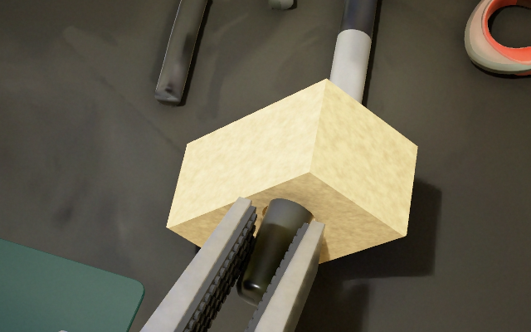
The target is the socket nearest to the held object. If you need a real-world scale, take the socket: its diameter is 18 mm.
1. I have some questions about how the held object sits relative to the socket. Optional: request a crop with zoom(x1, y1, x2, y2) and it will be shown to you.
zoom(180, 120, 370, 310)
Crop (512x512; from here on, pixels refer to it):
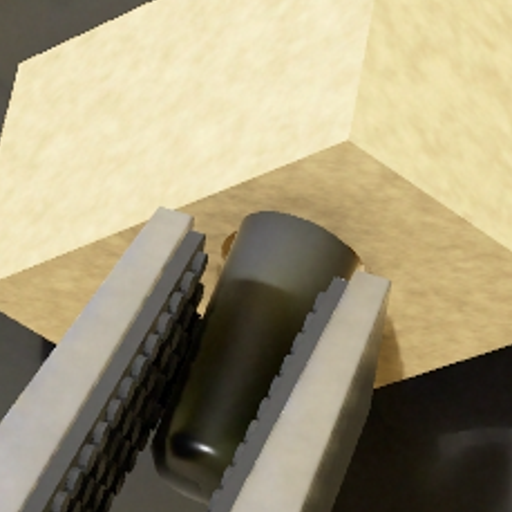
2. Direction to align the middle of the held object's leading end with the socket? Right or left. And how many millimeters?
0 mm
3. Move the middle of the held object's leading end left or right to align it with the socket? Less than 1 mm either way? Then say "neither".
neither
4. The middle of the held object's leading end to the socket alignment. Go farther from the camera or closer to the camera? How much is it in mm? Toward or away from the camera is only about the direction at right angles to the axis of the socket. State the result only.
8 mm farther
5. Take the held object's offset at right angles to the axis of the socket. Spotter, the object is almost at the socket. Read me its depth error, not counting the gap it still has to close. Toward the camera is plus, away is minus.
+8 mm
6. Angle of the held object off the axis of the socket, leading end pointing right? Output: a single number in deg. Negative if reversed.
11
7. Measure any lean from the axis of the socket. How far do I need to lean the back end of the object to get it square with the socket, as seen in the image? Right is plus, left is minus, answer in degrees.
11°
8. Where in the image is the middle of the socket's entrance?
(292, 261)
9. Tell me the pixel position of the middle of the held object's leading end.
(298, 247)
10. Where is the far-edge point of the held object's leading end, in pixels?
(293, 275)
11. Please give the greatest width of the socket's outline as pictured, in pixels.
146
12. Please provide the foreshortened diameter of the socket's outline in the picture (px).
72
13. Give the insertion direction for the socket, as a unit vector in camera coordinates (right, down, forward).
[0.17, -0.83, 0.53]
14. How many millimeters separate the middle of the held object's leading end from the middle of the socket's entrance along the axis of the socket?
2 mm
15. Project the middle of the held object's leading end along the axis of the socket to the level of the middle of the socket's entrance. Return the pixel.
(301, 232)
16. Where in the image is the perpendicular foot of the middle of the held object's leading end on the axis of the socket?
(290, 276)
